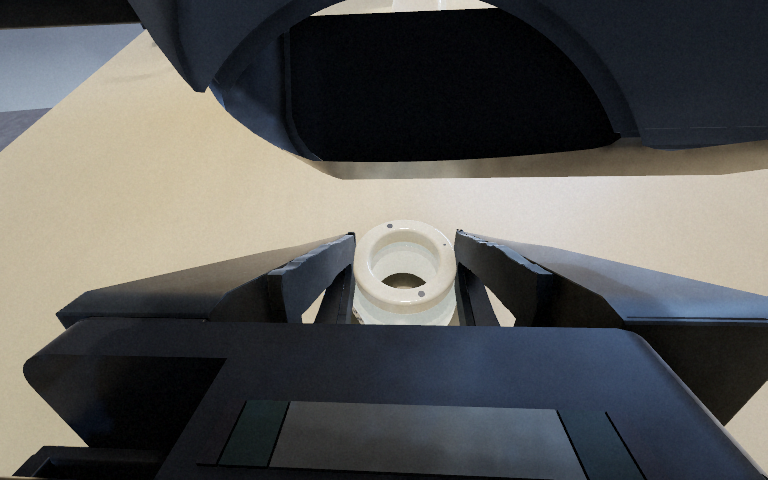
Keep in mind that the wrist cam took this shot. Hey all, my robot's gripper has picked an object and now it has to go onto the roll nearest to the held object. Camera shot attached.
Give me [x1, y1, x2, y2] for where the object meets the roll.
[300, 180, 500, 380]
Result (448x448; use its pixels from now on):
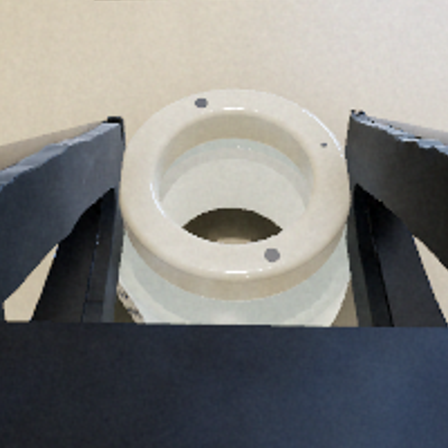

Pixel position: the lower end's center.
(233, 199)

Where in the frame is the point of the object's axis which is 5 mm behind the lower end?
(233, 183)

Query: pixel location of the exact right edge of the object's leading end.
(346, 203)

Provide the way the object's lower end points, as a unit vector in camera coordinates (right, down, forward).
[0.05, 0.63, 0.78]

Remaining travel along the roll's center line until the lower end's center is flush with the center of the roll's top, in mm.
3 mm

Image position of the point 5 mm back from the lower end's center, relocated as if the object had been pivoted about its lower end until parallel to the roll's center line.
(233, 183)

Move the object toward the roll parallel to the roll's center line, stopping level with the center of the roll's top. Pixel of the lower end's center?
(232, 208)

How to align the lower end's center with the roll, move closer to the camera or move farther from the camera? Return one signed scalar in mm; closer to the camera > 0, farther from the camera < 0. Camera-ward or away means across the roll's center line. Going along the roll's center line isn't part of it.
2

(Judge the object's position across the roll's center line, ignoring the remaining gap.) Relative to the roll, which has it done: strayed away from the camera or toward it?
away
